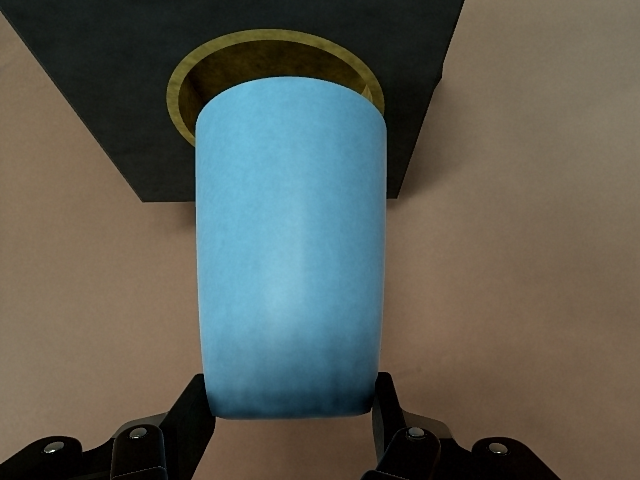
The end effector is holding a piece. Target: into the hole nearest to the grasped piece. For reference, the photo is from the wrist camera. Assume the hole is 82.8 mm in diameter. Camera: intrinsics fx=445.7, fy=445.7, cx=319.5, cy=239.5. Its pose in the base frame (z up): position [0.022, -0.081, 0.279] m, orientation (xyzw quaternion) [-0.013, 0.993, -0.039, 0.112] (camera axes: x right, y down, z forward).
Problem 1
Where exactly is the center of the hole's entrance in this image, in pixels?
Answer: [277, 117]
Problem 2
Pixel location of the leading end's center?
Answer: [292, 139]
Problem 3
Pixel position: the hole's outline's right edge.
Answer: [372, 120]
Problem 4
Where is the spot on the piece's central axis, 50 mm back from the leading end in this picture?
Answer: [292, 251]
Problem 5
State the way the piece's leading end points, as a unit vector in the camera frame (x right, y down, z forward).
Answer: [-0.02, -0.94, 0.34]
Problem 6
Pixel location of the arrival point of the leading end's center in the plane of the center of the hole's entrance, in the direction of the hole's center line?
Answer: [292, 117]
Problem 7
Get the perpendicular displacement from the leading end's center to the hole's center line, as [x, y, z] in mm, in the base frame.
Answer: [6.1, 0.3, 1.6]
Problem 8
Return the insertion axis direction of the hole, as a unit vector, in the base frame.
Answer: [0.13, -0.94, -0.31]
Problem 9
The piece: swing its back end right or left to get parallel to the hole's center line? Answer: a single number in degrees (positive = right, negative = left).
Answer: 0
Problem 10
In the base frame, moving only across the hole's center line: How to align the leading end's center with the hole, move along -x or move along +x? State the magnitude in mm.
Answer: +x, 6.1 mm
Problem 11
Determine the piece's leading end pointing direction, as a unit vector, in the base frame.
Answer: [0.11, -0.96, -0.25]
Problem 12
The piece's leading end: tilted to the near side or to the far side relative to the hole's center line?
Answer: near side
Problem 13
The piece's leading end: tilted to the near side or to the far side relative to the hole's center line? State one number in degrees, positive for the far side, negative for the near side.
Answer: -4
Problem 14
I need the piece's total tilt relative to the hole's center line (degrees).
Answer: 4°
